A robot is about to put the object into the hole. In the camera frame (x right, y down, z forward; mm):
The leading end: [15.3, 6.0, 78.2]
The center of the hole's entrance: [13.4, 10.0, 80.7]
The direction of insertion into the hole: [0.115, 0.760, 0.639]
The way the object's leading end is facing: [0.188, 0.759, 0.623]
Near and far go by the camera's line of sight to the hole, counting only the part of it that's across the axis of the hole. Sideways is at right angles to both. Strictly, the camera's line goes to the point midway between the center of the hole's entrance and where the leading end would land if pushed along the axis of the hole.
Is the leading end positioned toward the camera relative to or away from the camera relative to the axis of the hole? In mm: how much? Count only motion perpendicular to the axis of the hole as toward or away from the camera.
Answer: Away, 1.0 mm
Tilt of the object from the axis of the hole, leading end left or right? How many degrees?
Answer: Right, 4 deg
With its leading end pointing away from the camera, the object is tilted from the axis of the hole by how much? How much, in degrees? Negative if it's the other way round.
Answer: 0
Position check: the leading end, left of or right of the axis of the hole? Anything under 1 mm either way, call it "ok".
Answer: Right
